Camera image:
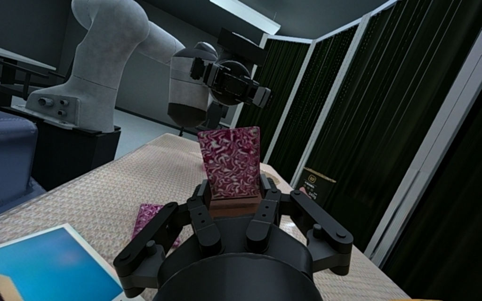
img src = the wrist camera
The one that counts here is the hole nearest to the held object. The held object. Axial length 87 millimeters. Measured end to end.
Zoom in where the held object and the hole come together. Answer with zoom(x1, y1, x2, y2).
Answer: zoom(190, 110, 320, 240)
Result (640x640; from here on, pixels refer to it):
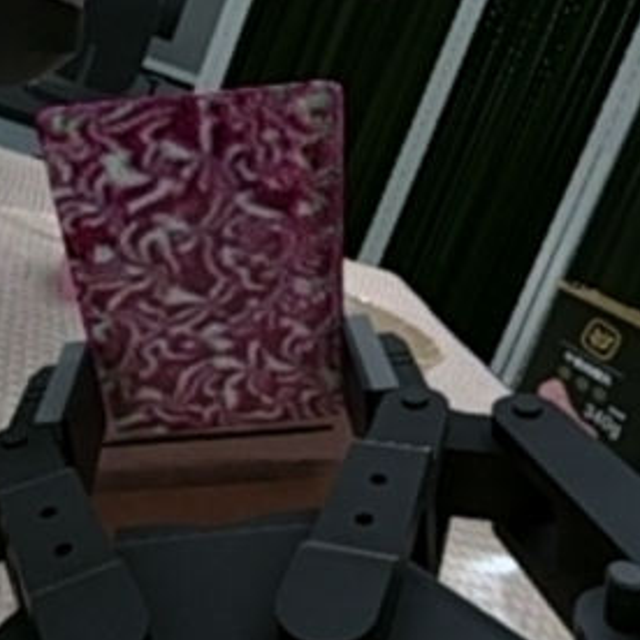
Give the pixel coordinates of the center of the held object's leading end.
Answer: (227, 425)
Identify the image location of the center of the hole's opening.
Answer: (216, 436)
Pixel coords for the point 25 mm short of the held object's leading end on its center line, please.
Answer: (218, 347)
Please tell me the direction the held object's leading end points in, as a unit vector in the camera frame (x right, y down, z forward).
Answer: [0.07, 0.84, 0.53]
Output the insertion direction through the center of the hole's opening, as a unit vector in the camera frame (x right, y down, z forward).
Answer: [0.02, 0.77, 0.64]
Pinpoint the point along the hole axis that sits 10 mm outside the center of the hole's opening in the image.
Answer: (214, 411)
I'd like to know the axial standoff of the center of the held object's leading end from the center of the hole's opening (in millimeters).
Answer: 6.4
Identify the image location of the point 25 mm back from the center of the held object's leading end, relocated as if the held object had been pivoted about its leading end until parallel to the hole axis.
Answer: (223, 358)
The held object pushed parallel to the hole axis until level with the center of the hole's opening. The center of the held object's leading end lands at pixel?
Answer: (228, 441)
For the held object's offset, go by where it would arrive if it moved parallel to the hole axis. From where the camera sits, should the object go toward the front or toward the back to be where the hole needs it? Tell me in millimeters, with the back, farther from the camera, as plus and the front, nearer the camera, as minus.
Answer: +1.6 mm
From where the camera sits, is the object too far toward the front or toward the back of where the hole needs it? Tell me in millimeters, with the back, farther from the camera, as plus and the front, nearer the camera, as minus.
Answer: -1.6 mm
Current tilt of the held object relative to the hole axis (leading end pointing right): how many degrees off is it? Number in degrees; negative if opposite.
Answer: +2
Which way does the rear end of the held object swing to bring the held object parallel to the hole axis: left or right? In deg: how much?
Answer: 2 degrees right
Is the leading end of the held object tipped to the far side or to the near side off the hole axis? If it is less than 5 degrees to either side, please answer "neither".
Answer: near side
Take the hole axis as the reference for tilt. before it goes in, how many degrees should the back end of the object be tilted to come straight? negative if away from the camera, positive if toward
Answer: +8°
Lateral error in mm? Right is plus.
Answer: 2.9 mm
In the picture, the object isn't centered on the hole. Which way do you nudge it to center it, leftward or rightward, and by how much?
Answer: Leftward, 2.9 mm
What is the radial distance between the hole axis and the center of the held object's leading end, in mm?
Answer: 3.3
